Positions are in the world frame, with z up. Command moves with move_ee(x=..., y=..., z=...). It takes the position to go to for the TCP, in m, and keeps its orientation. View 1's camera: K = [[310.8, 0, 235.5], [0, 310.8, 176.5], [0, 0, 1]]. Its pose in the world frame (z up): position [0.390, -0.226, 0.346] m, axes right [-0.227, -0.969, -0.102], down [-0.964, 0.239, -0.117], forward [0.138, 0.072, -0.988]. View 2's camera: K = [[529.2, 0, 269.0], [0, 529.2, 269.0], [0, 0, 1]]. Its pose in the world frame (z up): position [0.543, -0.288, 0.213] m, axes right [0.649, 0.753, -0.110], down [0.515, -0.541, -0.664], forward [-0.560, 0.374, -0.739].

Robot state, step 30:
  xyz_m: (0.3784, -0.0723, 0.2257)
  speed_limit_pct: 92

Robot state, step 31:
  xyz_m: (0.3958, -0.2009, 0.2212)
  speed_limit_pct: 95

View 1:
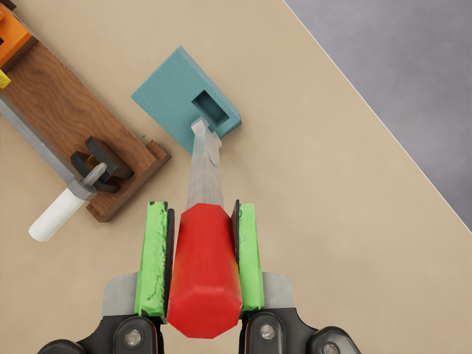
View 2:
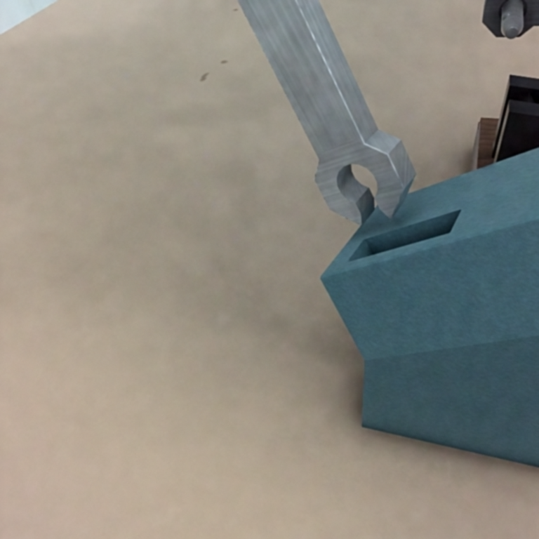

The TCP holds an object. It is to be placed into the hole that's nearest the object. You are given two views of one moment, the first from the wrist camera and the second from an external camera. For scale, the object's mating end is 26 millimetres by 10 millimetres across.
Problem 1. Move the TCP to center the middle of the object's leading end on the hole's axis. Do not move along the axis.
move_ee(x=0.4071, y=-0.2085, z=0.2296)
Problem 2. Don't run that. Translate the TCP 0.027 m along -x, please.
move_ee(x=0.3688, y=-0.2009, z=0.2212)
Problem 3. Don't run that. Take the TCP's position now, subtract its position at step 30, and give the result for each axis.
(0.0174, -0.1286, -0.0045)
